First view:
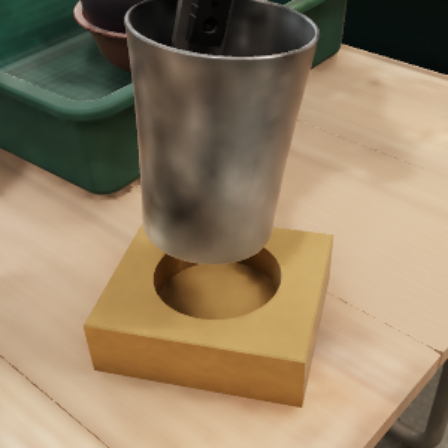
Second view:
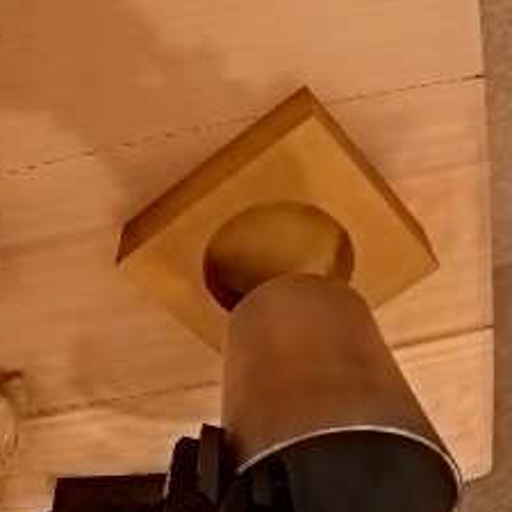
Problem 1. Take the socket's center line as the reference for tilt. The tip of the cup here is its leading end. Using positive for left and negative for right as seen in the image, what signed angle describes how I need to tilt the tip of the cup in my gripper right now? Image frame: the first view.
-6.0°

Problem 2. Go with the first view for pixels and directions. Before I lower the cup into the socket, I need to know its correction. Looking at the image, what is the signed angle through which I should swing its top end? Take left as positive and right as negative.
6.0°

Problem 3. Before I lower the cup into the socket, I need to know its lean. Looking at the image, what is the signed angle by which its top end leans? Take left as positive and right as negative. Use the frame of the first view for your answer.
-6.0°

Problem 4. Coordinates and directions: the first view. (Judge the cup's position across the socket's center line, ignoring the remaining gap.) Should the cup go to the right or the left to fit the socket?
It should go to the right.

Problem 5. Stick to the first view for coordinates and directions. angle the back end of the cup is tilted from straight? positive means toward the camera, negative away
-2.5°

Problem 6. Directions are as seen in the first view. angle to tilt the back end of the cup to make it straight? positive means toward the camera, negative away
+2.5°

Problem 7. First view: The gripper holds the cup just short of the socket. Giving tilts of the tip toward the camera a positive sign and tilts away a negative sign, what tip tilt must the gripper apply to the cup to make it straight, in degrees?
-2.5°

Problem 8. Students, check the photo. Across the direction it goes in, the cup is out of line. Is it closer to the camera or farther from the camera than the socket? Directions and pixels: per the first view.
Closer
